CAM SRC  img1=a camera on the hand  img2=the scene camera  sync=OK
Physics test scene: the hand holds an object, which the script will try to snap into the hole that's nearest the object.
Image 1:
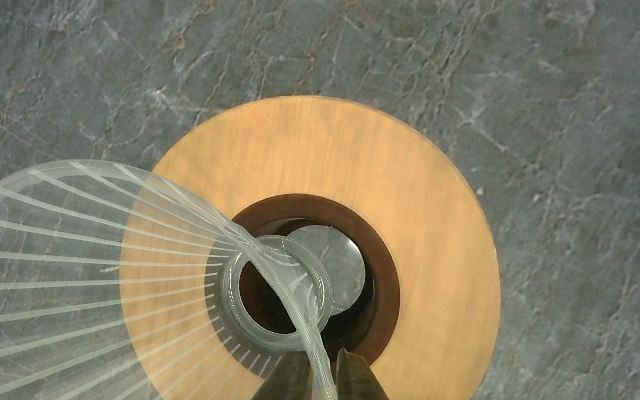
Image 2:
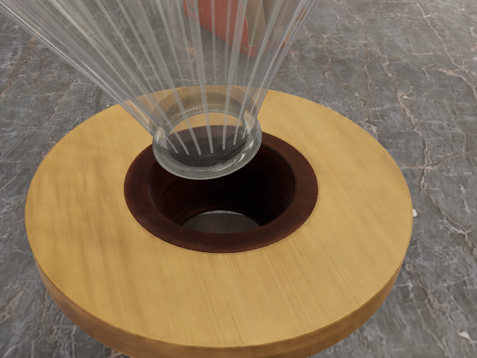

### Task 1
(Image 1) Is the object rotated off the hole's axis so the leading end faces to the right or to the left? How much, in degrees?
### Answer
10 degrees right
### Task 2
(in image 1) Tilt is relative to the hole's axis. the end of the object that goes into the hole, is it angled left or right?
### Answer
right
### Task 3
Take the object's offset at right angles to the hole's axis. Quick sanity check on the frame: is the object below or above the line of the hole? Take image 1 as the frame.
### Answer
Above
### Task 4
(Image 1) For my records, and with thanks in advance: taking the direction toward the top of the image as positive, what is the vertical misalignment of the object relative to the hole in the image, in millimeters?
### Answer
+4.3 mm
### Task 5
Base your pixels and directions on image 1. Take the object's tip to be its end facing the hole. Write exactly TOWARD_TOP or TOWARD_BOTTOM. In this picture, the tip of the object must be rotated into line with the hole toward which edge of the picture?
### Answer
TOWARD_BOTTOM
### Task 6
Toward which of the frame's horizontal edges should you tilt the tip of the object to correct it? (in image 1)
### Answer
Toward the bottom edge
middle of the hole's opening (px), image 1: (299,293)
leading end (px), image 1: (279,290)
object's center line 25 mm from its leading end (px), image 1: (238,319)
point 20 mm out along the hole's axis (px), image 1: (282,312)
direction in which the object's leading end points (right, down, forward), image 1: [0.37, -0.18, 0.91]
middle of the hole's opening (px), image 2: (221,179)
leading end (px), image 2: (207,141)
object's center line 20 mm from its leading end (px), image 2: (197,89)
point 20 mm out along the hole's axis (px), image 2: (222,128)
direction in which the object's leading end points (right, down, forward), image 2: [0.10, 0.67, 0.73]
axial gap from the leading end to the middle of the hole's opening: 13.5 mm
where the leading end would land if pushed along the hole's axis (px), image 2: (207,174)
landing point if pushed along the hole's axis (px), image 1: (290,279)
